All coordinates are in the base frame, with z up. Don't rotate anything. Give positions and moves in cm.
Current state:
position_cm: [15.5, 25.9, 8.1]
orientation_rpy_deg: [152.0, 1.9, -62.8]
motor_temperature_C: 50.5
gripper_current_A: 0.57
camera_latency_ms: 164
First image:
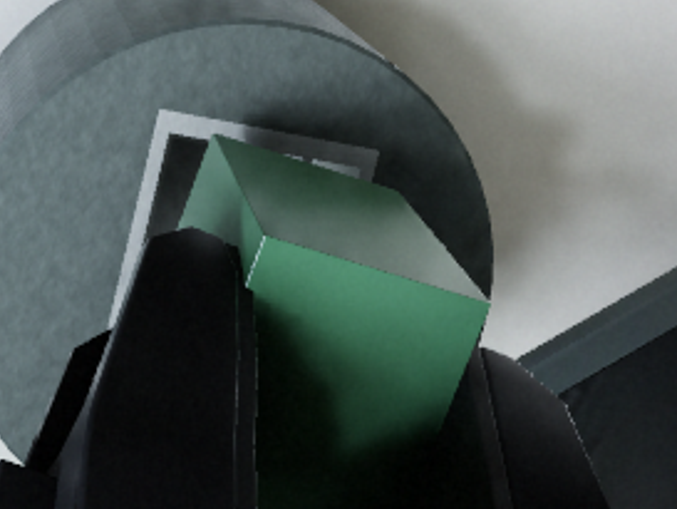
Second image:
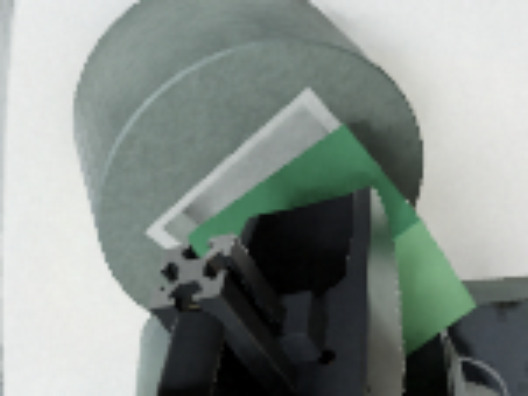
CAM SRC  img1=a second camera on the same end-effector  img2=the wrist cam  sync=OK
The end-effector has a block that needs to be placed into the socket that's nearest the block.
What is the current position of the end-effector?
[15.5, 25.9, 8.1]
